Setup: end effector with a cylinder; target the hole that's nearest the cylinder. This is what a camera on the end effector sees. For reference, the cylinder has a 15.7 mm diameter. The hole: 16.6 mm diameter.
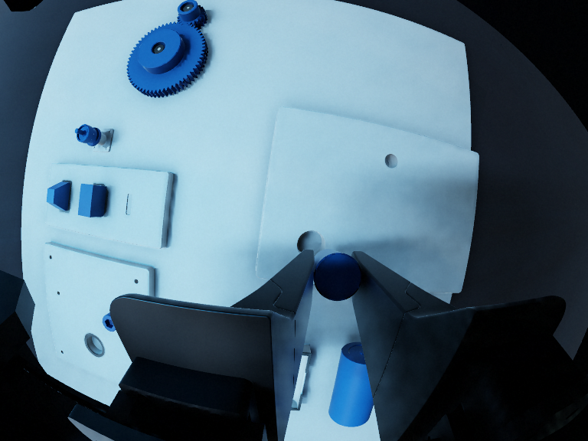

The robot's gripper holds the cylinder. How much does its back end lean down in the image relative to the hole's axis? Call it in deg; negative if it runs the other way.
-7.6
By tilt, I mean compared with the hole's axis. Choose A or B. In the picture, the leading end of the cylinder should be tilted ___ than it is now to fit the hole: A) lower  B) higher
B
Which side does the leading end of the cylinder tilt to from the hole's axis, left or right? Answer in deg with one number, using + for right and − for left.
+6.8
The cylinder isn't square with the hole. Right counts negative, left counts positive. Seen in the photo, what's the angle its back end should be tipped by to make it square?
-6.8°
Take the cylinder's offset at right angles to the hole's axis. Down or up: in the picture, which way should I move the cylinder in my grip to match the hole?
up
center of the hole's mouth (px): x=311, y=244
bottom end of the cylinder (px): x=328, y=264
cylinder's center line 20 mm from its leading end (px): x=331, y=268
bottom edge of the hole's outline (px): x=311, y=258
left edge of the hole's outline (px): x=297, y=245
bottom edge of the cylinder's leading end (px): x=327, y=280
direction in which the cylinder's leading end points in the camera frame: [0.06, 0.08, 1.00]
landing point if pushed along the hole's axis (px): x=319, y=254
